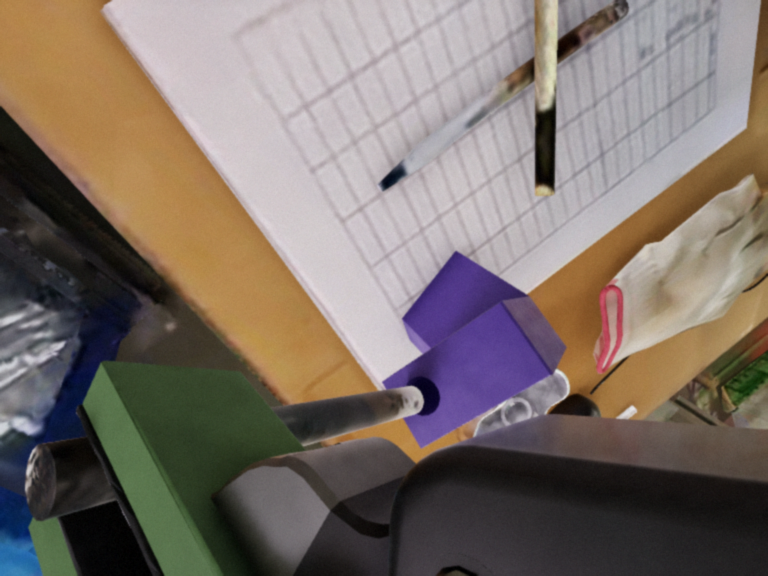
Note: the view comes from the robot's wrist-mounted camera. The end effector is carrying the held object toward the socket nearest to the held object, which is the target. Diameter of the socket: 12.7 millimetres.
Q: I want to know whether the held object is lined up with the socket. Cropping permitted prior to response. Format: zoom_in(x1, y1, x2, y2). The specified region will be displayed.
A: zoom_in(370, 340, 500, 470)
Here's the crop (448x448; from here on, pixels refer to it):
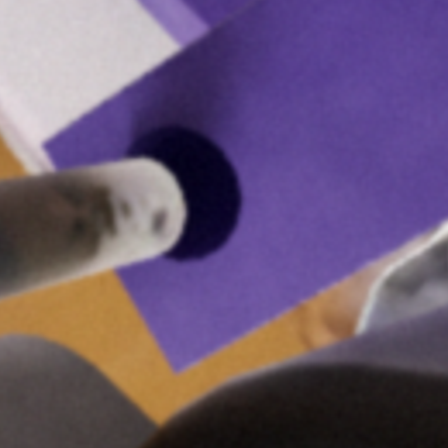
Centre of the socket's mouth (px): (177, 193)
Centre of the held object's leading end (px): (142, 206)
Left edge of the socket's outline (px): (114, 185)
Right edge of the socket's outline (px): (242, 201)
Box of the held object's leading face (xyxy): [101, 158, 185, 255]
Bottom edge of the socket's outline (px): (177, 261)
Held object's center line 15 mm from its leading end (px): (62, 224)
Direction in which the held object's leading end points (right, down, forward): [0.51, 0.12, 0.85]
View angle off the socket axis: 25.9 deg
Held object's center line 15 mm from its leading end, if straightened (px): (73, 249)
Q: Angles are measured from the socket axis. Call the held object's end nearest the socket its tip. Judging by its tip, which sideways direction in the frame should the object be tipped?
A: Left
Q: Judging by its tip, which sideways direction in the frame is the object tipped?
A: Right
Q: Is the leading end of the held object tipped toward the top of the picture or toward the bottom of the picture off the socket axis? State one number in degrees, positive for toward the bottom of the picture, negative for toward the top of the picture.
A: +7.4
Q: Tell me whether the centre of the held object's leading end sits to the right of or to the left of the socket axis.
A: Left
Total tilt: 8.5 deg
